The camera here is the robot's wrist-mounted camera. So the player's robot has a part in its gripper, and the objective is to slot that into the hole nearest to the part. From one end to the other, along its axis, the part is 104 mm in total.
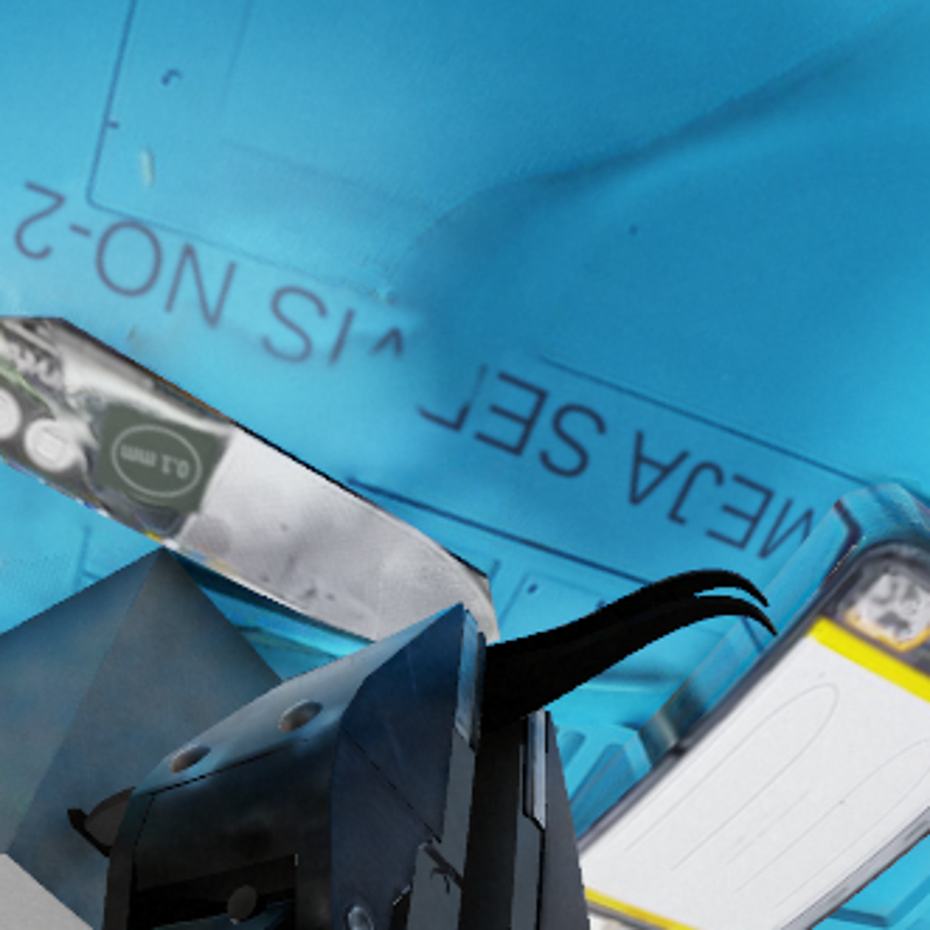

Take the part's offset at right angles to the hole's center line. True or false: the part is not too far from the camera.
True
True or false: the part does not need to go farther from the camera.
False
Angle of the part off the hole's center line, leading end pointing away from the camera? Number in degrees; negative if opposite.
0
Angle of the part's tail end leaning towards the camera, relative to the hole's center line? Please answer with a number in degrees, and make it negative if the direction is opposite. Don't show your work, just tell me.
0
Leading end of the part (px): x=95, y=831
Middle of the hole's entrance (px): x=93, y=833
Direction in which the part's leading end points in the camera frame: [-0.77, 0.47, 0.43]
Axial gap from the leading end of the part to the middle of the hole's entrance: 2.3 mm
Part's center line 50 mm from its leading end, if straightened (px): x=358, y=737
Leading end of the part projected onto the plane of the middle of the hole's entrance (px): x=86, y=834
